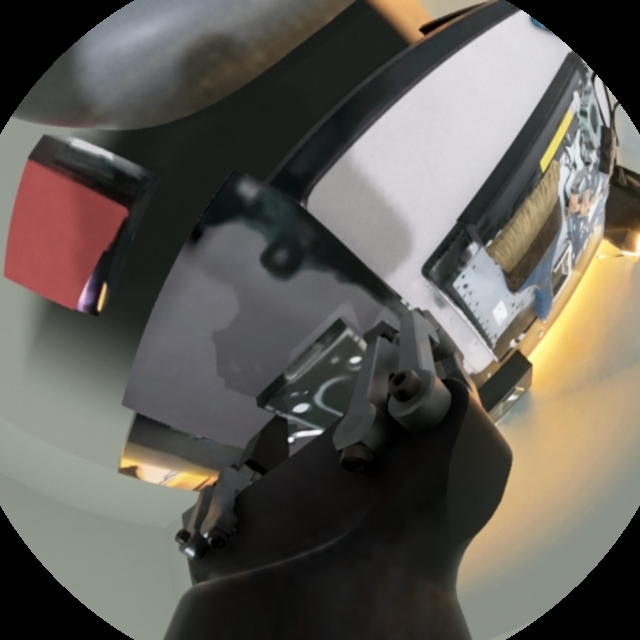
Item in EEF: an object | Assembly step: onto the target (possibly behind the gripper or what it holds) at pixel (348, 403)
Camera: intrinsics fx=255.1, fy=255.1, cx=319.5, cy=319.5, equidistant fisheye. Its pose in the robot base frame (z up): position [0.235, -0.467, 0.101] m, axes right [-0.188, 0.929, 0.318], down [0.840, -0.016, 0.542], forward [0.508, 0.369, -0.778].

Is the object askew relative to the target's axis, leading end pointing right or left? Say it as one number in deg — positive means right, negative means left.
-2
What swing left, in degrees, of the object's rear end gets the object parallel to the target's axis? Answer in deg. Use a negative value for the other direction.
2
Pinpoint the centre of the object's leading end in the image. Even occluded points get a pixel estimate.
[340, 390]
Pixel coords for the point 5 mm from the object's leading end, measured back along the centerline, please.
[343, 394]
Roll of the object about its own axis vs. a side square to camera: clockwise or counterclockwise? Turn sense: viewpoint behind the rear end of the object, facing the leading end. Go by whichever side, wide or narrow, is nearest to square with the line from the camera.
Counterclockwise
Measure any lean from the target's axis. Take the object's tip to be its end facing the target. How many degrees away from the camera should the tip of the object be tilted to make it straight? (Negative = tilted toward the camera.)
-5°
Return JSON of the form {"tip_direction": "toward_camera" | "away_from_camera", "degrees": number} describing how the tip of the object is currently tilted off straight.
{"tip_direction": "away_from_camera", "degrees": 5}
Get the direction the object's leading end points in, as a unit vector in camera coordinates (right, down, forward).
[-0.33, -0.46, 0.83]
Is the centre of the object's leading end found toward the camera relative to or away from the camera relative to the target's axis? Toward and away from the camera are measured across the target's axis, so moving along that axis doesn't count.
Toward
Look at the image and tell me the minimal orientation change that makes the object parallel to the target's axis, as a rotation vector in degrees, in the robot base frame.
[-1, 5, 0]
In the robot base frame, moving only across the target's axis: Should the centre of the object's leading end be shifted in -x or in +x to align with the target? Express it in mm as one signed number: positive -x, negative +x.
-26.3
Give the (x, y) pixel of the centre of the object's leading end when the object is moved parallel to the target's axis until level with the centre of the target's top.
[337, 383]
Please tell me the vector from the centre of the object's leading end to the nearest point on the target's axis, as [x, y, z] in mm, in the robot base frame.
[26.3, 17.3, 0.0]
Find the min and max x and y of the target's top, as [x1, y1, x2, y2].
[151, 235, 458, 467]
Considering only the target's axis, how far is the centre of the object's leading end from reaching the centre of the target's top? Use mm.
6.5 mm
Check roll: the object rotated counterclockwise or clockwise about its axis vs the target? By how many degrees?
Clockwise, 2°
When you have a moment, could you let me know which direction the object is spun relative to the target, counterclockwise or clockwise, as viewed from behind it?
Clockwise
